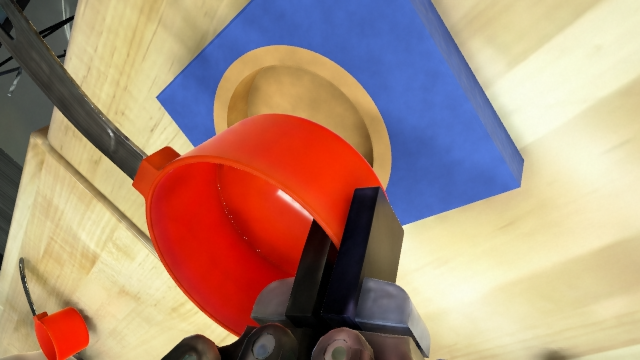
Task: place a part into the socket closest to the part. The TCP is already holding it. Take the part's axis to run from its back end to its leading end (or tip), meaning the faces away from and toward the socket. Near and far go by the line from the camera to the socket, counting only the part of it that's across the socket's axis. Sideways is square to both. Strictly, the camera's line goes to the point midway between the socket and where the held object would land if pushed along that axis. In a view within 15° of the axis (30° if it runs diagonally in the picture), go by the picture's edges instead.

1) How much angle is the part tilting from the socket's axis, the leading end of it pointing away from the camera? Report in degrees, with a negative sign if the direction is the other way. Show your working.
If it were straight, the part would be seen about 46° from end-on
It's seen about 45° from end-on
Its back end leans 46 - 45 = 1° closer to the camera, so its leading end points farther from the camera
=> 1
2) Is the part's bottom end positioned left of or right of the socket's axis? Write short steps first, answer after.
Leading end at (298, 203), socket at (295, 146)
Gap along the axis ≈ 37.4 mm
Pushed straight in, it lands at (340, 155)
Its miss has a component of 38.7 px right
Scale that way ≈ 2.32 px/mm
Offset = 38.7 / 2.32 = 16.7 mm
=> Right
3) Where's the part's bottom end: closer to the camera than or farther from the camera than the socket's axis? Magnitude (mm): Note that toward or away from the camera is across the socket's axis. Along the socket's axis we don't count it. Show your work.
Leading end at (298, 203), socket at (295, 146)
Gap along the axis ≈ 37.4 mm
Pushed straight in, it lands at (340, 155)
Its miss has a component of 24.4 px closer to the camera
Scale that way ≈ 1.81 px/mm
Offset = 24.4 / 1.81 = 13.5 mm
=> 13.5 mm closer
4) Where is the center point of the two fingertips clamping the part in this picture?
(364, 210)
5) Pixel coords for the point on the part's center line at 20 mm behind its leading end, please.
(269, 237)
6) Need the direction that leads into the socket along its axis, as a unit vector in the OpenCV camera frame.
[0.43, -0.50, 0.75]
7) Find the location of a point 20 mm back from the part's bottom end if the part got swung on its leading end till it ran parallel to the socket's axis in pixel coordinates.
(269, 237)
